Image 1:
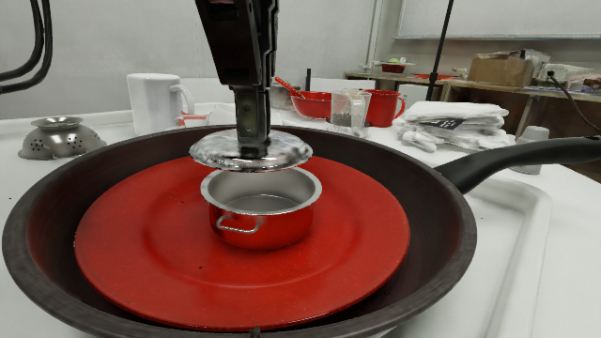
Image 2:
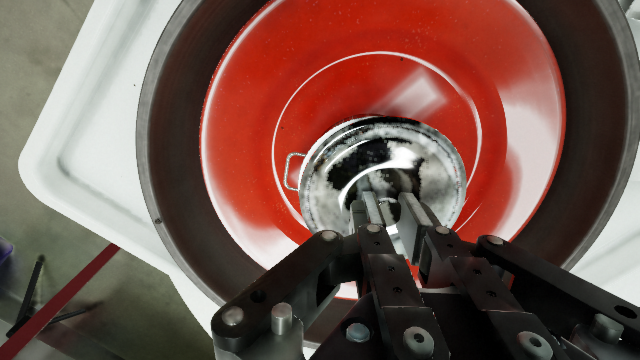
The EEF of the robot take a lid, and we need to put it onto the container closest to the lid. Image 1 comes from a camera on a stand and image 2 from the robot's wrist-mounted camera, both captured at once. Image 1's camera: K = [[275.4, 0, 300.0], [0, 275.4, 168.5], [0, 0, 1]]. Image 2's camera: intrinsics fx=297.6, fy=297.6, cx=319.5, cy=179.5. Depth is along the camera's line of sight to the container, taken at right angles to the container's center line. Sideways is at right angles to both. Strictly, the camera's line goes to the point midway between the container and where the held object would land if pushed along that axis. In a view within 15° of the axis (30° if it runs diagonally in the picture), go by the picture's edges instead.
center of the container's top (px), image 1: (263, 182)
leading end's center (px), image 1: (253, 149)
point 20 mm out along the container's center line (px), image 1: (263, 160)
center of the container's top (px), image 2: (370, 188)
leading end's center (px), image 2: (381, 197)
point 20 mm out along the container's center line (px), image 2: (374, 203)
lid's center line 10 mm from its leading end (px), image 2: (384, 206)
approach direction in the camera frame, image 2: [0.02, -0.43, 0.90]
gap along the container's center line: 29 mm
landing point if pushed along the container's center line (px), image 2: (374, 177)
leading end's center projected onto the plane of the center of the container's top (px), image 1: (253, 181)
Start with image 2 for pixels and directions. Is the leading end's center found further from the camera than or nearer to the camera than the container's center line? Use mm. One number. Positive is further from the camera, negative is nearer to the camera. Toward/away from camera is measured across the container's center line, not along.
-7
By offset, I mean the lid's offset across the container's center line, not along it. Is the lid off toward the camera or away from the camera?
toward the camera
